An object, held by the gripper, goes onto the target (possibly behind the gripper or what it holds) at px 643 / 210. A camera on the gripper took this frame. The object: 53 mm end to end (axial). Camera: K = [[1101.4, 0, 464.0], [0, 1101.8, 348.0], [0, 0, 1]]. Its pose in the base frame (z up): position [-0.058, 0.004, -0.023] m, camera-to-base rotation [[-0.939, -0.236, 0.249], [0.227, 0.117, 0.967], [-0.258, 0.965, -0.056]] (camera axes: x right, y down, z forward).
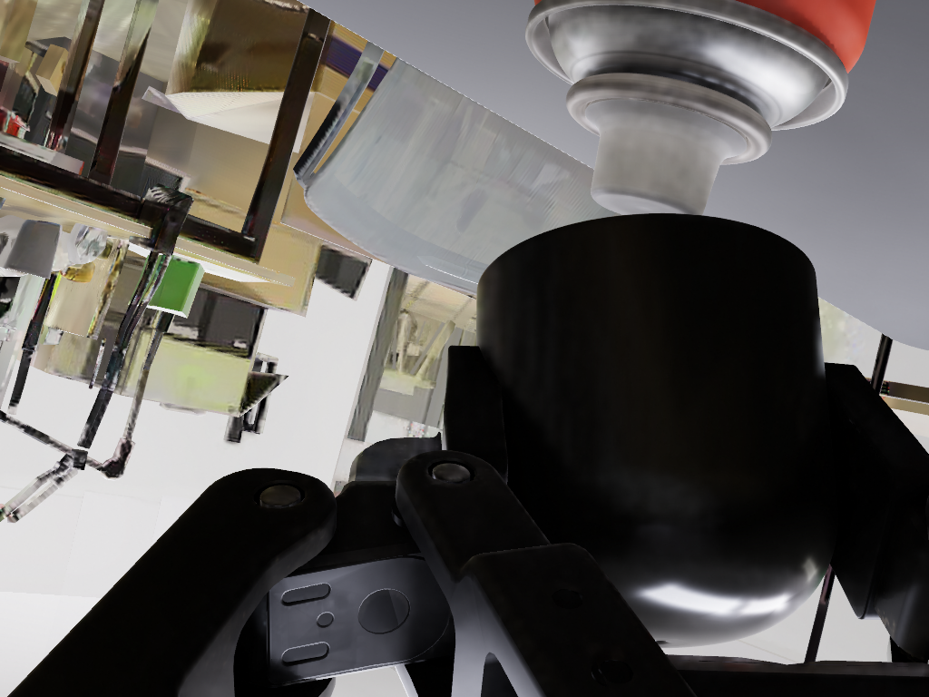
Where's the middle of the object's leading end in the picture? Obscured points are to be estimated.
[642, 294]
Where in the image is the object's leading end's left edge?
[476, 292]
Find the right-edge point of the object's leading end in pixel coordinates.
[810, 296]
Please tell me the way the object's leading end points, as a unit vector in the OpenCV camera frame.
[0.03, -0.92, 0.38]
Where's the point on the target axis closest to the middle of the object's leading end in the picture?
[623, 287]
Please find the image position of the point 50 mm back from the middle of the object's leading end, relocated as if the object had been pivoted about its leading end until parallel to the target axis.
[561, 606]
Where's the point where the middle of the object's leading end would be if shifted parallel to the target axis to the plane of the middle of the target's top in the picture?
[662, 218]
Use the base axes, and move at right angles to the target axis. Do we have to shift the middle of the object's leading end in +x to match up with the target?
Yes
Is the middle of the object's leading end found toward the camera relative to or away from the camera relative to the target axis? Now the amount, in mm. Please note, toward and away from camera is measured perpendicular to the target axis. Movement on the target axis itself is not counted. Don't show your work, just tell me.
Away, 2.3 mm
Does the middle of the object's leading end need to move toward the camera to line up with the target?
Yes
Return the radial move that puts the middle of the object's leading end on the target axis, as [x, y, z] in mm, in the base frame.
[2.8, -2.6, 0.0]
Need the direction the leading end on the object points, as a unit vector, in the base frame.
[0.29, 0.27, -0.92]
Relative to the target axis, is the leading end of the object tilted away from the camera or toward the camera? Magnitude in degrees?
Away, 18°
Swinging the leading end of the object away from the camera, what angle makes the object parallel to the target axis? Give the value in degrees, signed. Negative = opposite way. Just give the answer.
-18
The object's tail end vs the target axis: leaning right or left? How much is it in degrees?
Right, 15°
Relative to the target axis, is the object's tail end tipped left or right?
Right
